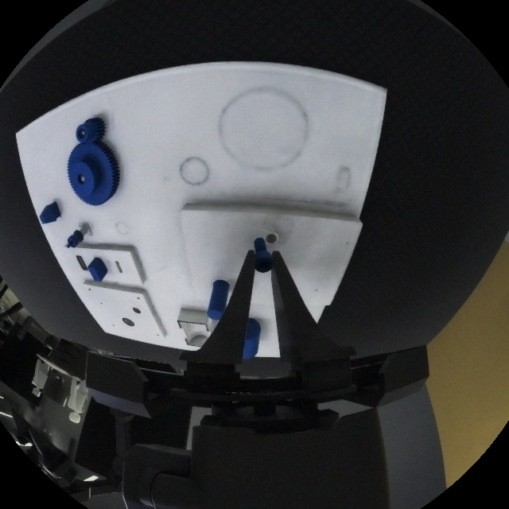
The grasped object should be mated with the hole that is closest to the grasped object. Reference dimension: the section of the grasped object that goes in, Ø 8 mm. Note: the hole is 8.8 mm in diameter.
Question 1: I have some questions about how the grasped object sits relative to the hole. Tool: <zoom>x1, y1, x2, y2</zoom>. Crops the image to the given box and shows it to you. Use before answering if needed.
<zoom>210, 180, 310, 280</zoom>
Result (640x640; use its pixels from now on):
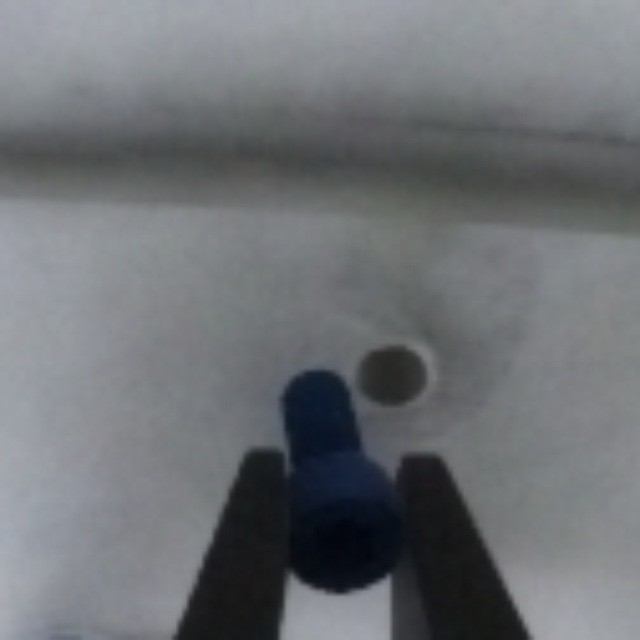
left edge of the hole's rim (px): (356, 377)
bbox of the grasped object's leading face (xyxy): [279, 366, 349, 425]
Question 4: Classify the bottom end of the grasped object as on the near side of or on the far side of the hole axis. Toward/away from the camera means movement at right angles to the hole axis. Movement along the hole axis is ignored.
near side
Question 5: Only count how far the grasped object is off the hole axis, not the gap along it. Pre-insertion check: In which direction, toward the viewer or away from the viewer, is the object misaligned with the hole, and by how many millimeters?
Toward the viewer, 6.0 mm
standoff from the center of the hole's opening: 12.9 mm
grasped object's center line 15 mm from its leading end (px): (330, 471)
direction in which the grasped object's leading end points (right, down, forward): [-0.09, -0.59, 0.80]
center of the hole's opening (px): (392, 376)
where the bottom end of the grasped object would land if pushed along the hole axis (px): (316, 338)
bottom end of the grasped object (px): (314, 396)
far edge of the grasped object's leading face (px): (316, 425)
